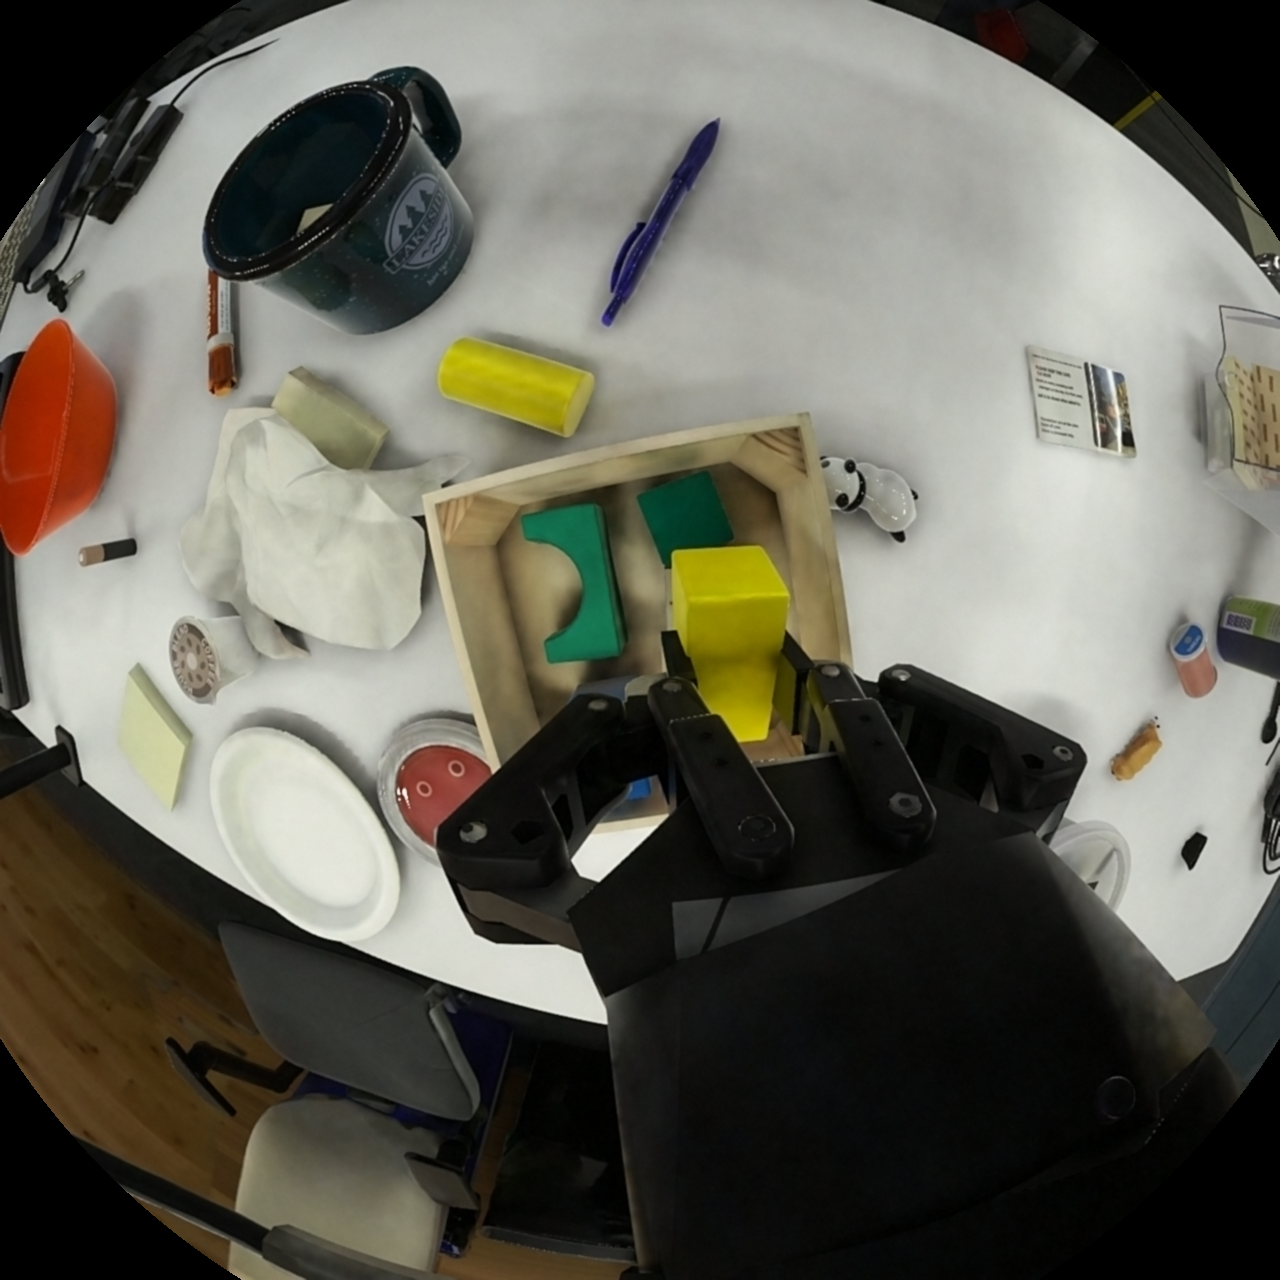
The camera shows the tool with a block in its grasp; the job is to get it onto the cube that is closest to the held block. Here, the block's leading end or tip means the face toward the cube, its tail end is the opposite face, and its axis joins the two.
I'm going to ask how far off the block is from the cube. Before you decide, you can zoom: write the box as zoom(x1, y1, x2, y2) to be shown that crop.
zoom(580, 520, 820, 760)
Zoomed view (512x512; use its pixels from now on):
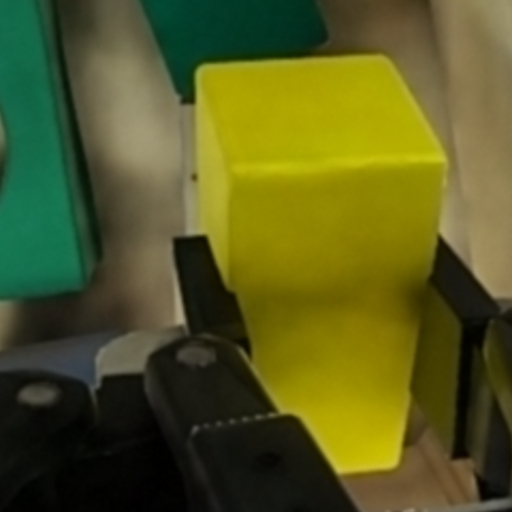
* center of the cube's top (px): [269, 186]
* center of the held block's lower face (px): [287, 221]
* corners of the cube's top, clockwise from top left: [178, 101], [354, 96], [356, 269], [184, 275]
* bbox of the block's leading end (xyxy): [195, 53, 389, 362]
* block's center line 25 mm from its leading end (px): [316, 324]
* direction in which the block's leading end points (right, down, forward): [-0.06, -0.62, 0.78]
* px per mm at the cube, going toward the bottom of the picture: 5.6
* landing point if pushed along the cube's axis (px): [279, 206]

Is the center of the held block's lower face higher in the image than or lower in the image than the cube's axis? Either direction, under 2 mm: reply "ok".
lower

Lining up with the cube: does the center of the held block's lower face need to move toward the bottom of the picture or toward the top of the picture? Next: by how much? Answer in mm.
up, 3 mm

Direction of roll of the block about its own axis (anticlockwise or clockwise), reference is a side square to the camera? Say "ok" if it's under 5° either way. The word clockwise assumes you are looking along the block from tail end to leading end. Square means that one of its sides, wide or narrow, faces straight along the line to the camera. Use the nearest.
clockwise

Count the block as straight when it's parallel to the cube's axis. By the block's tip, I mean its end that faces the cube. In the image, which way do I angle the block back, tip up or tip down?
Tip down

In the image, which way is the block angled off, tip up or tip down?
Tip up

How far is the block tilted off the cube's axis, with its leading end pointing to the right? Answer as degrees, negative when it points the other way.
-6

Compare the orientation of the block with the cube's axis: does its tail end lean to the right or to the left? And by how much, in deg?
right, 6°
